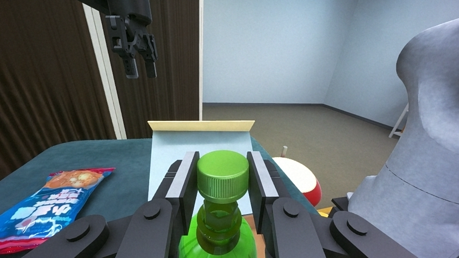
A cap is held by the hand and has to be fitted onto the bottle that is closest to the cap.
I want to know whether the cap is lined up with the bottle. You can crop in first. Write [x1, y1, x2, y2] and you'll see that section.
[160, 128, 290, 258]
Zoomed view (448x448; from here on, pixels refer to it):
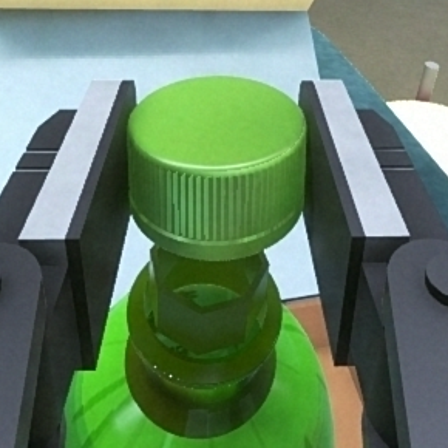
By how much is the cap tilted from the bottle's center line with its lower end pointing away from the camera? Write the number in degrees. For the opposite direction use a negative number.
-5
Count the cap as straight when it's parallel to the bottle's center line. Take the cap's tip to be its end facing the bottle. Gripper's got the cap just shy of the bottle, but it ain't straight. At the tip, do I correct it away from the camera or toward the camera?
Away
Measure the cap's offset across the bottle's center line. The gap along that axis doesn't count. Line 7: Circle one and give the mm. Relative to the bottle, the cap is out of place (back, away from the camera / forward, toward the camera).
Forward, toward the camera, 6.8 mm
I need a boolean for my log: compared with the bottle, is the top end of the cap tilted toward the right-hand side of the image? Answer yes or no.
no
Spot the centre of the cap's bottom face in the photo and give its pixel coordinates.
(217,192)
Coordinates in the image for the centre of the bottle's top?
(209,257)
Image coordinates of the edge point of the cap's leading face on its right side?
(303,194)
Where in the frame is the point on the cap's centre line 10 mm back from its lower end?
(217,144)
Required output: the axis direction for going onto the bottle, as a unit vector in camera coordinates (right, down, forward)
[-0.08, 0.91, 0.41]
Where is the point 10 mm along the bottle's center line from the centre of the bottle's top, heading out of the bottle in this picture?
(212,221)
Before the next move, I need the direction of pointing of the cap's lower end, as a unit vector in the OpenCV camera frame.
[-0.01, 0.94, 0.34]
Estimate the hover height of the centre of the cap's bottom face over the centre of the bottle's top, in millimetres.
24.2
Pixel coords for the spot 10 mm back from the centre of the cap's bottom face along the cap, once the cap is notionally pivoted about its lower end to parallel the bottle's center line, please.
(221,147)
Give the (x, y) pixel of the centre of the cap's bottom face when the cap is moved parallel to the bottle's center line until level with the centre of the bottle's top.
(209,287)
